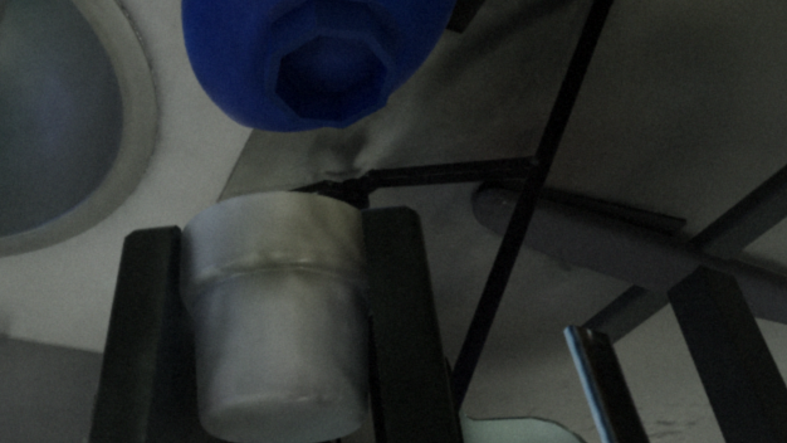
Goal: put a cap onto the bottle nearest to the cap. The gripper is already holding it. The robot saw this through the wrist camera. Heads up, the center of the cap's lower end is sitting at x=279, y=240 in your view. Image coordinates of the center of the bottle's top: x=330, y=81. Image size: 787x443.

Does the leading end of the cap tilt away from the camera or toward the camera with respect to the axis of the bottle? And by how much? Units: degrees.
12° toward
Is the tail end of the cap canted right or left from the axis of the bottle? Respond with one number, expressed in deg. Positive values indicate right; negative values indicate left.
-1
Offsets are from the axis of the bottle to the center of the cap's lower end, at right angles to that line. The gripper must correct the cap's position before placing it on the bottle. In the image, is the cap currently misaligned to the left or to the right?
To the left
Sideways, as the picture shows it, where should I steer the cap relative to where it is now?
Further right
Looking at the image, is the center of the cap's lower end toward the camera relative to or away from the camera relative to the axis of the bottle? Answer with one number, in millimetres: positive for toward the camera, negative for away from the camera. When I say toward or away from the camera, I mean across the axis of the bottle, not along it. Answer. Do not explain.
-2.1
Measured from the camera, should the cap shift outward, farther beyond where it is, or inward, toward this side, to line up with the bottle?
Inward
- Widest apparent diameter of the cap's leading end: 197 px
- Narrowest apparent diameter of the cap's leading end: 92 px
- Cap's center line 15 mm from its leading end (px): x=282, y=353
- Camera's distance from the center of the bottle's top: 12.3 cm
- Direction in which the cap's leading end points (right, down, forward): [-0.04, -0.87, 0.48]
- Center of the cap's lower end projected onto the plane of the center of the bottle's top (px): x=275, y=95
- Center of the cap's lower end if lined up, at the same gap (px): x=345, y=224
